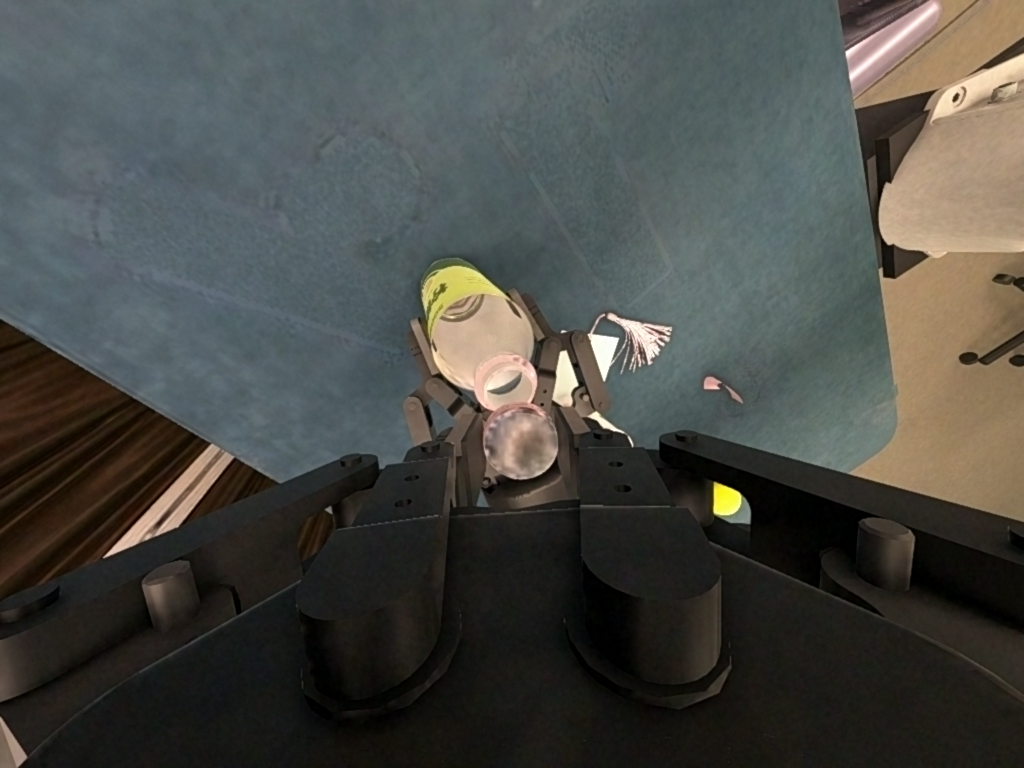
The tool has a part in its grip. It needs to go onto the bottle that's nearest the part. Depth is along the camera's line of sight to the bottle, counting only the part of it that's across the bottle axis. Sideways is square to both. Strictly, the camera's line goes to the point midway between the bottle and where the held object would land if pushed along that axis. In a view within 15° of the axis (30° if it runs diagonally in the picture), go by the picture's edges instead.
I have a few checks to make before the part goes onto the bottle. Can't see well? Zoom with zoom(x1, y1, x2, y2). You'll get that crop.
zoom(420, 330, 580, 490)
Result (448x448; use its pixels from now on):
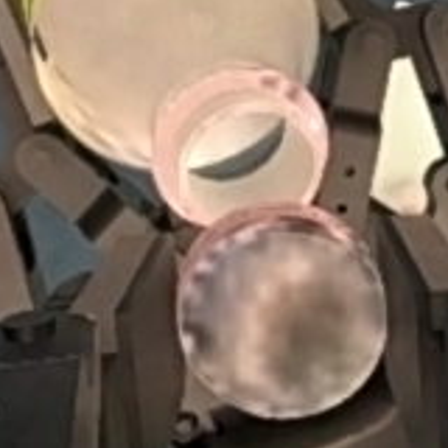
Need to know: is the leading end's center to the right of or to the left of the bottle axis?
Left
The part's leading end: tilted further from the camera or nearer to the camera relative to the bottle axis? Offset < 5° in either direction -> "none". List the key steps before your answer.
Leading end at (279, 300)
10 mm back along its center line: (278, 325)
If it were straight, that would be at (296, 343)
The difference has a component of 20.5 px nearer to the camera
At about 6.2 px/mm, that's 20.5 / 6.2 = 3.3 mm
Its rear end leans asin(3.3 / 10) = 19° that way, so its leading end points further from the camera
Answer: Further
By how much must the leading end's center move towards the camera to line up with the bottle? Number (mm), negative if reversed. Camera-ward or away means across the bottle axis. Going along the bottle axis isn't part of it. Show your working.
Leading end at (279, 300), bottle at (251, 171)
Gap along the axis ≈ 33.1 mm
Pushed straight on, it lands at (234, 189)
Its miss has a component of 9.8 px further from the camera
Scale that way ≈ 5.22 px/mm
Offset = 9.8 / 5.22 = 1.9 mm
Answer: 1.9
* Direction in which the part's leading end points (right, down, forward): [0.02, -0.17, 0.98]
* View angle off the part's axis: 18°
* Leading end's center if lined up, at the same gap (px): (300, 278)
